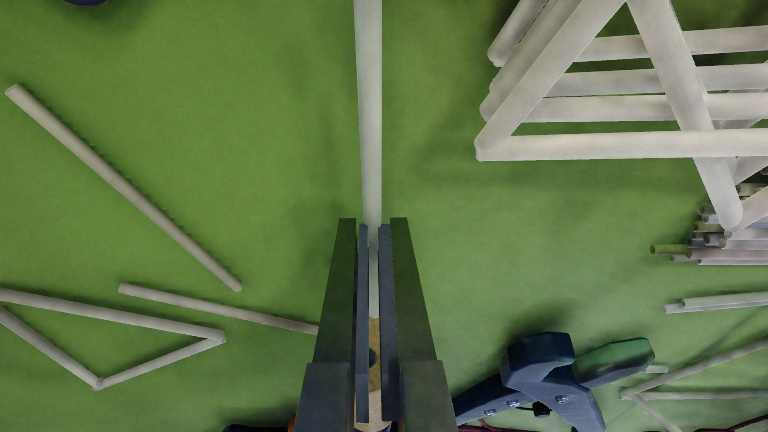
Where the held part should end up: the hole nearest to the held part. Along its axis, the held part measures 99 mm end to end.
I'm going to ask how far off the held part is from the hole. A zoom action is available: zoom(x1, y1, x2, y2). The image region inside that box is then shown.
zoom(280, 240, 430, 390)
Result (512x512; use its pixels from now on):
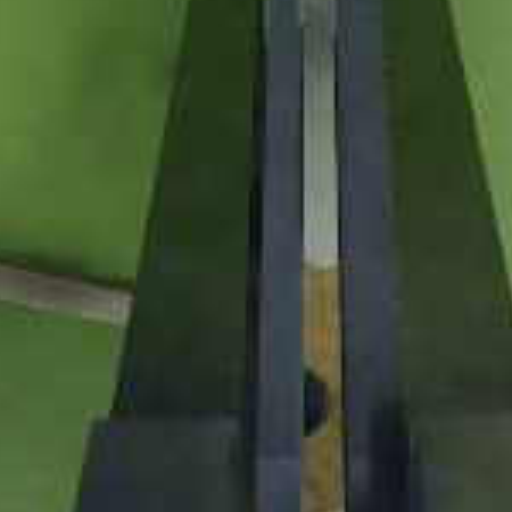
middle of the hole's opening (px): (291, 403)
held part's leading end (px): (323, 250)
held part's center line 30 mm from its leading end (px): (318, 65)
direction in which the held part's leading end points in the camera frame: [-0.01, 0.65, 0.76]
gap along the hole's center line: 18 mm
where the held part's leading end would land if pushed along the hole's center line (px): (328, 338)
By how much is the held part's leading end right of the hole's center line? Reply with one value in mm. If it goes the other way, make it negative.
4
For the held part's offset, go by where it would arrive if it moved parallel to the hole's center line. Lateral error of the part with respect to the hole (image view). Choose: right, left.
Right
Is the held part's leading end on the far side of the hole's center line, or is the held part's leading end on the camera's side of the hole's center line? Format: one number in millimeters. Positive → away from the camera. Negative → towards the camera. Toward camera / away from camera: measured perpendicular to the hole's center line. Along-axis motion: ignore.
6
